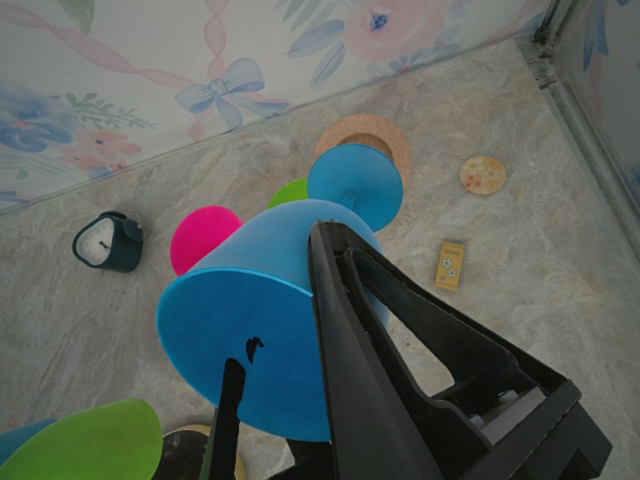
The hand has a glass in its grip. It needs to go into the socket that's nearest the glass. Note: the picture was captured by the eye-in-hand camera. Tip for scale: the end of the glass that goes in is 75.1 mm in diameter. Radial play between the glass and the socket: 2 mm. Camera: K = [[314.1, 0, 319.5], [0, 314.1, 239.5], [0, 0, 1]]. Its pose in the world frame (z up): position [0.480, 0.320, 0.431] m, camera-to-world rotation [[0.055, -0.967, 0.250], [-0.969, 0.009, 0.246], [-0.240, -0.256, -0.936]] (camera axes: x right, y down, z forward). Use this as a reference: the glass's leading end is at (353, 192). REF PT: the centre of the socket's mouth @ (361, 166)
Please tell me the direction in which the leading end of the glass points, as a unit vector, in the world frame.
[0.69, -0.07, -0.72]

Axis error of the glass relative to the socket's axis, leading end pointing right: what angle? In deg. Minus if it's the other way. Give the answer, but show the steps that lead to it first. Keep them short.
Leading end at (353, 192)
50 mm back along its center line: (338, 219)
If it were straight, that would be at (351, 210)
The difference has a component of 13.0 px left
At about 1.57 px/mm, that's 13.0 / 1.57 = 8.3 mm
Its back end leans asin(8.3 / 50) = 10° that way, so its leading end points right
So: 10

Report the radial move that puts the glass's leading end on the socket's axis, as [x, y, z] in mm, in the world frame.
[-2.8, -5.8, -2.9]

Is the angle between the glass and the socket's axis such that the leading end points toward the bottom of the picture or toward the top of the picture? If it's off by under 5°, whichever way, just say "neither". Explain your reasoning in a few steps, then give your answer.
Leading end at (353, 192)
50 mm back along its center line: (338, 219)
If it were straight, that would be at (351, 210)
The difference has a component of 10.4 px toward the bottom of the picture
At about 1.5 px/mm, that's 10.4 / 1.5 = 6.9 mm
Its back end leans asin(6.9 / 50) = 8° that way, so its leading end points toward the top of the picture
So: Up

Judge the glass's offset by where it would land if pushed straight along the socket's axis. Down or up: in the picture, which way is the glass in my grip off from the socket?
up

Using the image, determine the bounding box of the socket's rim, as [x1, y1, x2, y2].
[328, 132, 394, 198]

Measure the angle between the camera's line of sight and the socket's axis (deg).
9°

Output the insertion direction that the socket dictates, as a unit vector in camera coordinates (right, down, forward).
[0.12, -0.37, 0.92]

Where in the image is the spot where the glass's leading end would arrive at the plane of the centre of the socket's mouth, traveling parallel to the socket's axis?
(356, 163)
